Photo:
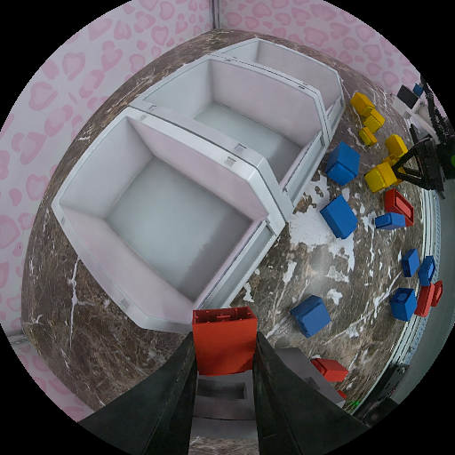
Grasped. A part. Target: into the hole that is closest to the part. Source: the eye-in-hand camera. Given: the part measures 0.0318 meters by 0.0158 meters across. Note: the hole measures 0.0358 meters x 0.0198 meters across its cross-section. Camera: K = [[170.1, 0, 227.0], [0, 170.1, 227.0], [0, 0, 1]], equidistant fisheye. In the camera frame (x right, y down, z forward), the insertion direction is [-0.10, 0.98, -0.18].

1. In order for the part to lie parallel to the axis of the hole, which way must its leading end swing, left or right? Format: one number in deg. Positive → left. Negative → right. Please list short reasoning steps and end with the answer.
Leading end at (224, 369)
30 mm back along its center line: (223, 334)
If it were straight, that would be at (229, 330)
The difference has a component of 5.3 px left
At about 1.79 px/mm, that's 5.3 / 1.79 = 3.0 mm
Its rear end leans asin(3.0 / 30) = 6° that way, so its leading end points right
Answer: 6

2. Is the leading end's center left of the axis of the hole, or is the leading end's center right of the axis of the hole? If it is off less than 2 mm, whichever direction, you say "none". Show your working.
Leading end at (224, 369), hole at (221, 389)
Gap along the axis ≈ 24.8 mm
Pushed straight in, it lands at (221, 394)
Its miss has a component of 1.0 px right
Scale that way ≈ 1.45 px/mm
Offset = 1.0 / 1.45 = 0.7 mm
Answer: none

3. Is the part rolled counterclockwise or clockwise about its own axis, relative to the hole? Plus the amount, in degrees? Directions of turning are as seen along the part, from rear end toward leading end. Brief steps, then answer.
Across its leading end, its midline runs from (203, 371) to (245, 366)
Matched to the hole, that would run from (203, 368) to (246, 369)
So it's rolled about 10° counterclockwise
Answer: Counterclockwise, 10°

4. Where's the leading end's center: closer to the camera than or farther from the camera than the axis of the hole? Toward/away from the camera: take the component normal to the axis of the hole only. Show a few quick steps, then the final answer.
Leading end at (224, 369), hole at (221, 389)
Gap along the axis ≈ 24.8 mm
Pushed straight in, it lands at (221, 394)
Its miss has a component of 5.0 px closer to the camera
Scale that way ≈ 0.87 px/mm
Offset = 5.0 / 0.87 = 5.7 mm
Answer: Closer

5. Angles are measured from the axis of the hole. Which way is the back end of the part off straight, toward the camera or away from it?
Toward the camera, by 11°.

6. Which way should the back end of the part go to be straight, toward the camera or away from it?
Away from the camera, by 11°.

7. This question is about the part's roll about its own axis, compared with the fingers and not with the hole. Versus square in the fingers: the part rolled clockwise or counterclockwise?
Counterclockwise
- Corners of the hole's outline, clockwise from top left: (198, 378), (245, 382), (247, 399), (193, 394)
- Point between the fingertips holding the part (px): (225, 340)
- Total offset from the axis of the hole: 5.7 mm
